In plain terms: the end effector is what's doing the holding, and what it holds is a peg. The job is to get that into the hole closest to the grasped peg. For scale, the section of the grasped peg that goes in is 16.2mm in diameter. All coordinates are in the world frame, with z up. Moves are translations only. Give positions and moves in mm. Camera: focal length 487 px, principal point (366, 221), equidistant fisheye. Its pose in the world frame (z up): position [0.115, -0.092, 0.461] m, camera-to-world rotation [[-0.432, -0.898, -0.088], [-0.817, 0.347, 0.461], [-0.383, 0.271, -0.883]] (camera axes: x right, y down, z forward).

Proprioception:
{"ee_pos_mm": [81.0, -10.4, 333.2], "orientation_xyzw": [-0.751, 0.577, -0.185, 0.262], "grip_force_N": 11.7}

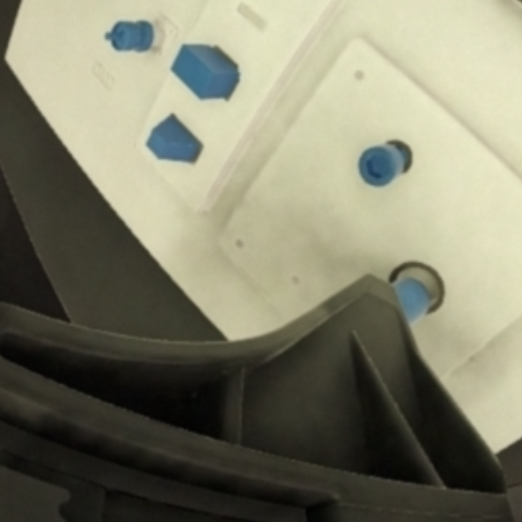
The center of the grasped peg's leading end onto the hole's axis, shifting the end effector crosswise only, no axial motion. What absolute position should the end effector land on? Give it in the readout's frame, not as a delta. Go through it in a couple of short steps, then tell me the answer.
Now at [81.0, -10.4, 333.2]
Move by [1.1, -1.5, 0.0]
x: 81.0 + 1.1 = 82.1
y: -10.4 - 1.5 = -11.9
z: 333.2 + 0.0 = 333.2
=> [82.1, -11.9, 333.2]
